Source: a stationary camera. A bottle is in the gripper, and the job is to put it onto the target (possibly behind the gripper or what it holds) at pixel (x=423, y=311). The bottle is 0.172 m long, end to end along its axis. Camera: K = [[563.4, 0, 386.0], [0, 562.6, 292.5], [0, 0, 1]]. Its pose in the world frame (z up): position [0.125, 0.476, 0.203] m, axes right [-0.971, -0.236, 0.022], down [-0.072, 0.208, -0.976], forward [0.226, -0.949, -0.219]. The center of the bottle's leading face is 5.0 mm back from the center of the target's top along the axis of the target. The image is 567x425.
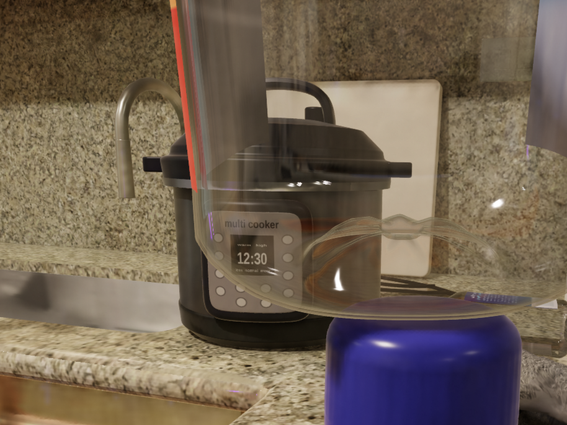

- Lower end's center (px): (400, 265)
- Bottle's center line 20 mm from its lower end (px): (403, 150)
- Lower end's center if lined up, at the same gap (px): (424, 280)
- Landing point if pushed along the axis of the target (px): (400, 292)
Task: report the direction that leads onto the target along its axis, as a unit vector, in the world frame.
[0.00, 0.00, -1.00]
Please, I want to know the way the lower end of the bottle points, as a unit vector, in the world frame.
[0.03, -0.17, -0.98]
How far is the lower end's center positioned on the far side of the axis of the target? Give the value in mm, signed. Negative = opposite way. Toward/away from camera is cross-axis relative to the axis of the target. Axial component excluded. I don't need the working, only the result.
12.8
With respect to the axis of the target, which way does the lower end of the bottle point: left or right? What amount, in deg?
0°
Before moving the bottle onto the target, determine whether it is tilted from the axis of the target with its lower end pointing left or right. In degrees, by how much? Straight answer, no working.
0°
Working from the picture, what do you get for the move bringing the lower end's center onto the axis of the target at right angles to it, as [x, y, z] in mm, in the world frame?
[-6.4, 11.8, 0.0]
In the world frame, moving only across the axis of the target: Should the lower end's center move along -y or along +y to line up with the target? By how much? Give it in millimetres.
11.8 mm +y
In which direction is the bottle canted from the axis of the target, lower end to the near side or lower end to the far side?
Far side
